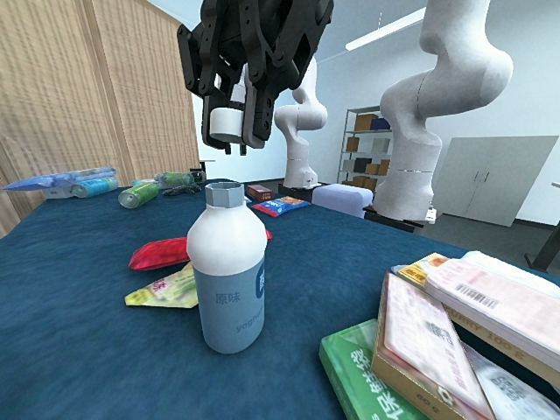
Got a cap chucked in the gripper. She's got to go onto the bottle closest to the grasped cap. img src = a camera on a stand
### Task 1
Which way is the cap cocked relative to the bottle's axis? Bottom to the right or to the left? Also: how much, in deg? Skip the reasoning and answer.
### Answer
left, 7 degrees
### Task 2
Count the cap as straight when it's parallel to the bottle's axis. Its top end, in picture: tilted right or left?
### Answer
right
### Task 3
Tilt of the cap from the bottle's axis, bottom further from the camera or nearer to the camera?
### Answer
nearer
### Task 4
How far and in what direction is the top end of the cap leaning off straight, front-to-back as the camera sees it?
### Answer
8° away from the camera
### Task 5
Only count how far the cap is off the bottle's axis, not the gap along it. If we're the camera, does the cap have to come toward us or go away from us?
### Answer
toward us
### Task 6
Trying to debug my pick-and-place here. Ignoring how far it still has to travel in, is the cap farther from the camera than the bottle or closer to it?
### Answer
Farther
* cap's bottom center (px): [233, 139]
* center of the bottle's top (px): [225, 185]
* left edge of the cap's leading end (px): [209, 135]
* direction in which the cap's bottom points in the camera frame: [-0.10, 0.98, 0.17]
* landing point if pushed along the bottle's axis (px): [235, 182]
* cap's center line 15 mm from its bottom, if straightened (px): [231, 119]
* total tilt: 11 degrees
